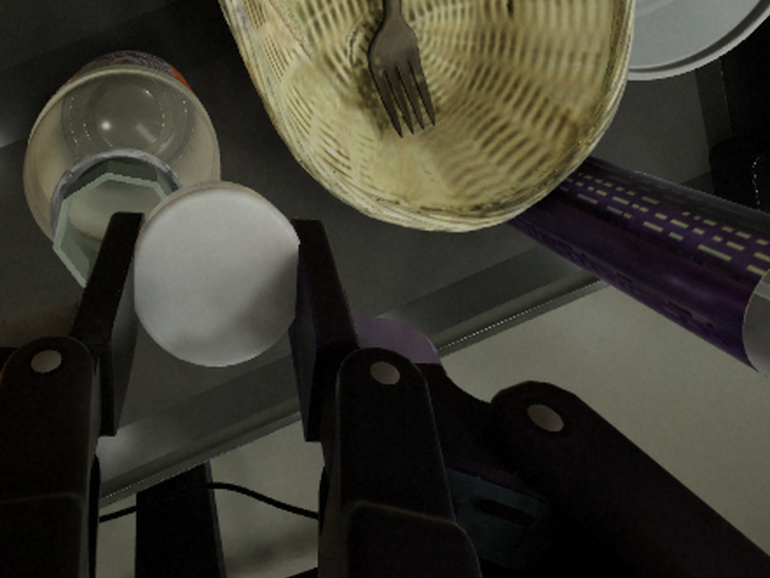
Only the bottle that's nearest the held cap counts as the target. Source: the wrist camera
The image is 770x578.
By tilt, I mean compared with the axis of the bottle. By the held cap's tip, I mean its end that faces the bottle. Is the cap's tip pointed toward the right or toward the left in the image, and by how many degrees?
Toward the right, 2°

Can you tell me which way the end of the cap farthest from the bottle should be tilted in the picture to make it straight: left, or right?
Right

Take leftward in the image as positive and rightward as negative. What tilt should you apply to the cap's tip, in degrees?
2°

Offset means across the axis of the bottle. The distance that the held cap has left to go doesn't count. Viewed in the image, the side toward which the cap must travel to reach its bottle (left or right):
Left

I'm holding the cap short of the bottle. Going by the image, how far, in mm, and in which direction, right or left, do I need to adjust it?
20.0 mm, left

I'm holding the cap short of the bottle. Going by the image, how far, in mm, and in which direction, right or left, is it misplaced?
20.0 mm, right

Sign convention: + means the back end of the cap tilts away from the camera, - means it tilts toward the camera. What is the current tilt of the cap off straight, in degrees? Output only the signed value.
-13

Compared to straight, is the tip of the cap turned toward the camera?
No

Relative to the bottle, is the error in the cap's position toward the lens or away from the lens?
Away from the lens
